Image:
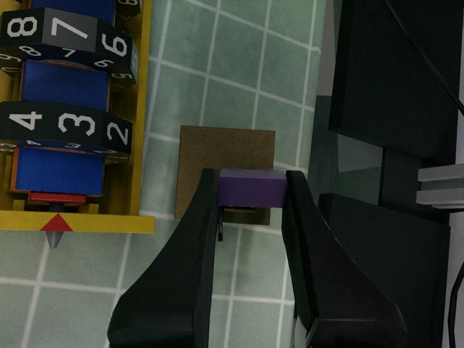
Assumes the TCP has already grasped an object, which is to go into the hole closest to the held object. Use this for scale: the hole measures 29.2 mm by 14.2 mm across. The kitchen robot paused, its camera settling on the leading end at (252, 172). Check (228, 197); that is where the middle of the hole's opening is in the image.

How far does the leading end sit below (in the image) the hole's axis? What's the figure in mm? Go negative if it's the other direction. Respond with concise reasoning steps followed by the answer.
Leading end at (252, 172), hole at (228, 197)
Gap along the axis ≈ 10.9 mm
Pushed straight in, it lands at (252, 172)
Its miss has a component of 24.3 px toward the top of the picture
Scale that way ≈ 1.97 px/mm
Offset = 24.3 / 1.97 = 12.3 mm
Final answer: -12.3

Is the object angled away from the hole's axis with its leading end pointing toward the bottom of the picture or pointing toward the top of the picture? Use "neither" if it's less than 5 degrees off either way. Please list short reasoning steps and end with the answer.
Leading end at (252, 172)
30 mm back along its center line: (252, 183)
If it were straight, that would be at (253, 168)
The difference has a component of 15.1 px toward the bottom of the picture
At about 2.43 px/mm, that's 15.1 / 2.43 = 6.2 mm
Its rear end leans asin(6.2 / 30) = 12° that way, so its leading end points toward the top of the picture
Final answer: up
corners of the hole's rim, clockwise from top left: (200, 181), (257, 185), (255, 213), (198, 209)
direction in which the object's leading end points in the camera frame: [0.05, -0.17, 0.98]
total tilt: 12 degrees
